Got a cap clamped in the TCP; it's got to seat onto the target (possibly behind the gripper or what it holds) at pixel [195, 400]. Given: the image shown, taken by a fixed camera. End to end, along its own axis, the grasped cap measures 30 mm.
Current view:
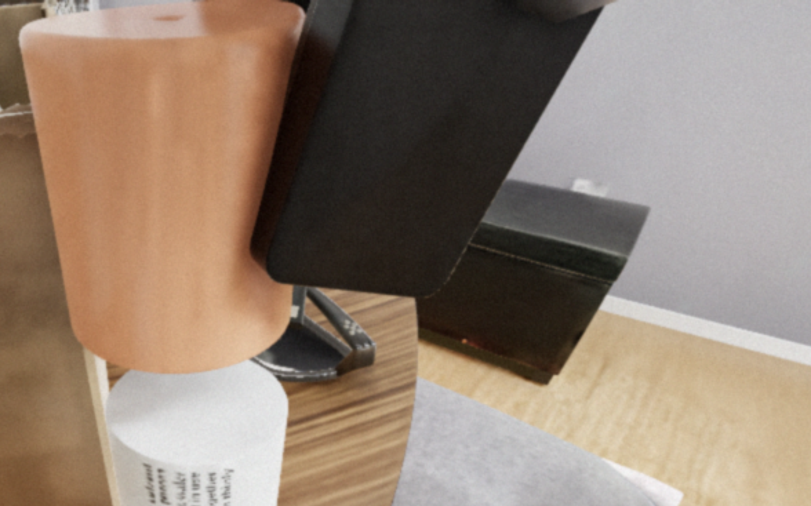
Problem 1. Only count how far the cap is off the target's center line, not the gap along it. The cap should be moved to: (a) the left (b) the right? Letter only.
b

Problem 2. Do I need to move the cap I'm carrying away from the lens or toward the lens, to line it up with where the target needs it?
I need to move it away from the lens.
